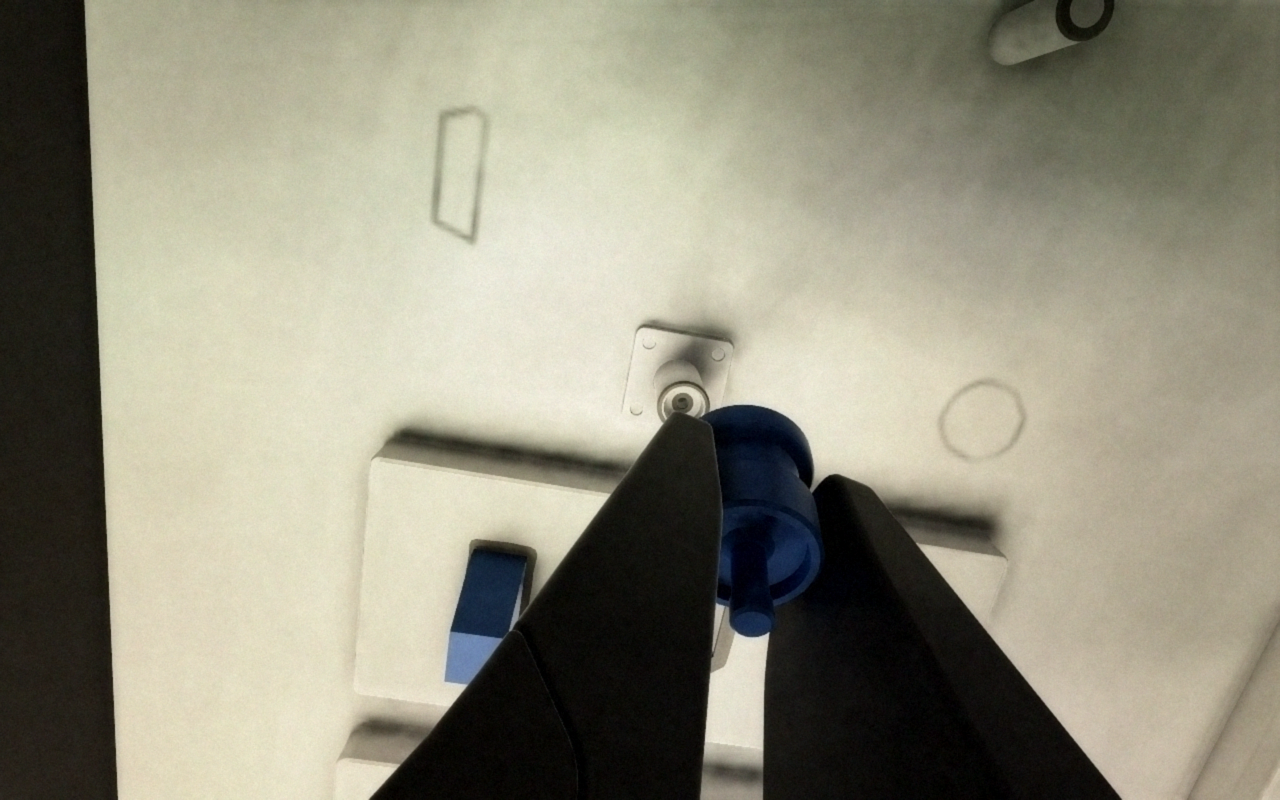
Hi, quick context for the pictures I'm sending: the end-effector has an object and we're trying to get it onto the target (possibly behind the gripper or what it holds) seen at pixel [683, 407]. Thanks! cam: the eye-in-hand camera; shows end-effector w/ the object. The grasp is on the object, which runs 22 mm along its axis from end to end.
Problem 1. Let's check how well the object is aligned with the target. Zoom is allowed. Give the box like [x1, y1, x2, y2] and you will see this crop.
[500, 240, 930, 670]
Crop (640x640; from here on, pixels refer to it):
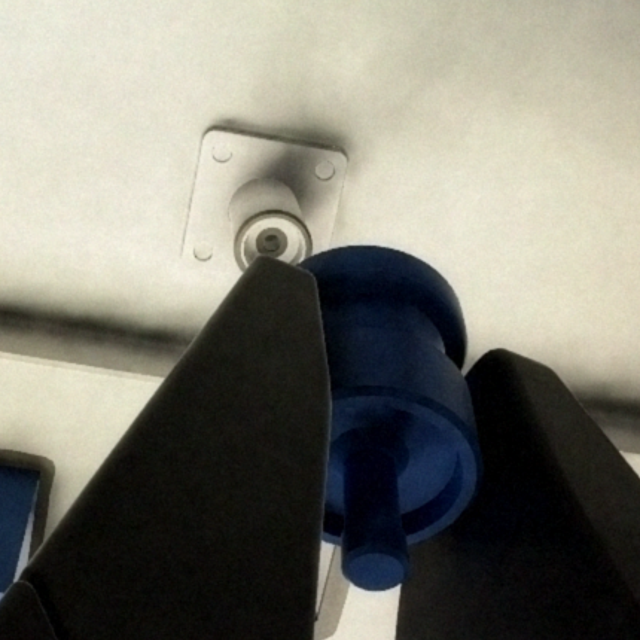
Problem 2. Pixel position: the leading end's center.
[360, 326]
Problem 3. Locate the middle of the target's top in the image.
[273, 249]
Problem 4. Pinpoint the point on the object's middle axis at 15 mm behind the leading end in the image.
[369, 475]
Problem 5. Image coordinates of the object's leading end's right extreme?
[461, 305]
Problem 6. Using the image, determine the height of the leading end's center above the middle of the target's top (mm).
34
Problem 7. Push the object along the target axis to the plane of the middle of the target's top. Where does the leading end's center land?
[308, 204]
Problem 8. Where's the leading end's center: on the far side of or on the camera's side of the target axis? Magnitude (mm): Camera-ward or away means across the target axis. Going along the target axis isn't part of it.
3 mm to the camera's side
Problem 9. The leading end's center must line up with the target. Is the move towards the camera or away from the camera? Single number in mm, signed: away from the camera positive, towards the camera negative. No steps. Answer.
+3
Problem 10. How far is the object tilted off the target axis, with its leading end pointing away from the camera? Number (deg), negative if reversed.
-12
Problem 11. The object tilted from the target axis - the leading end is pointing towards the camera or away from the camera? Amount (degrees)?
12° towards
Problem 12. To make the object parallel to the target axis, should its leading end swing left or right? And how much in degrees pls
11° left
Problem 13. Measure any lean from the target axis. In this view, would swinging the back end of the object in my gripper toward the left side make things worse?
Yes
